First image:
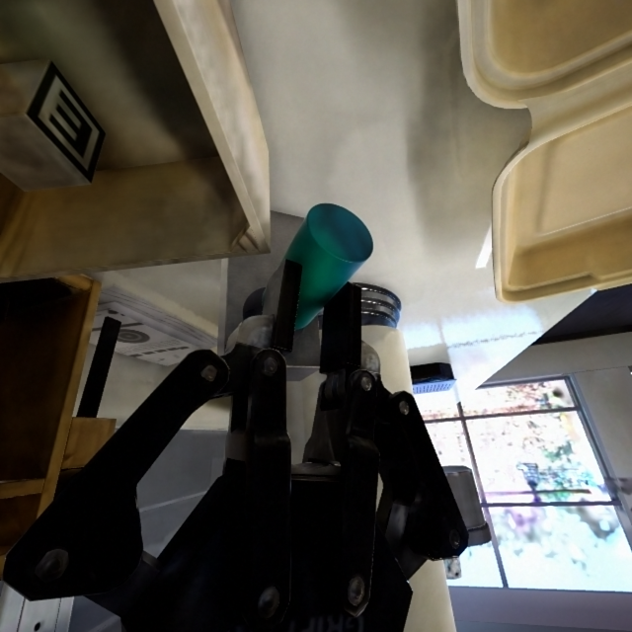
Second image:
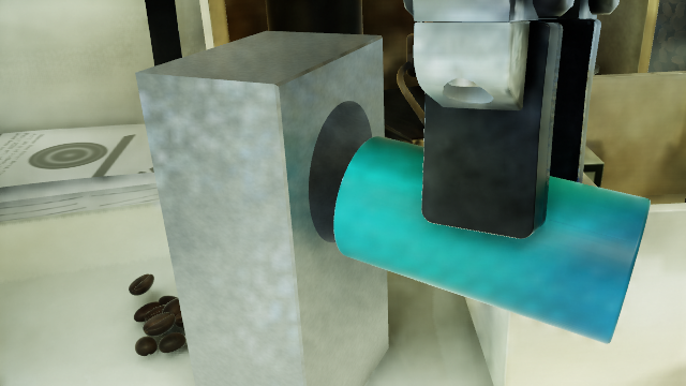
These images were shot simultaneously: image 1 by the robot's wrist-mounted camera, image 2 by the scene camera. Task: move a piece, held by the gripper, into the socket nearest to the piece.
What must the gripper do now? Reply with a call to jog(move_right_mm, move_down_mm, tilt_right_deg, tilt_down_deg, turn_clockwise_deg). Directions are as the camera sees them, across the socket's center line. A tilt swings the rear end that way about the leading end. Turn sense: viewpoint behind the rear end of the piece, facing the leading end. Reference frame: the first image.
jog(-4.8, 3.5, -2, 5, 0)
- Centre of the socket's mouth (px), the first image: (275, 315)
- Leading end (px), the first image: (288, 305)
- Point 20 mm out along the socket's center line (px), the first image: (286, 299)
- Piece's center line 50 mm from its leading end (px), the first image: (331, 245)
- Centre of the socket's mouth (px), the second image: (344, 172)
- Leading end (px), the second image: (363, 196)
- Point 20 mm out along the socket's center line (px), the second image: (421, 183)
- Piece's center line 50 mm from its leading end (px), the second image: (583, 259)
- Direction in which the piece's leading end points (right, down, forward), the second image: [-0.87, -0.25, 0.42]
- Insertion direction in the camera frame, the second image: [-0.89, -0.15, 0.42]
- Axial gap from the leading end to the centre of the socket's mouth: 8 mm
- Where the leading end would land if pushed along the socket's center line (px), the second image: (335, 191)
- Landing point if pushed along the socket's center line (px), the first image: (283, 311)
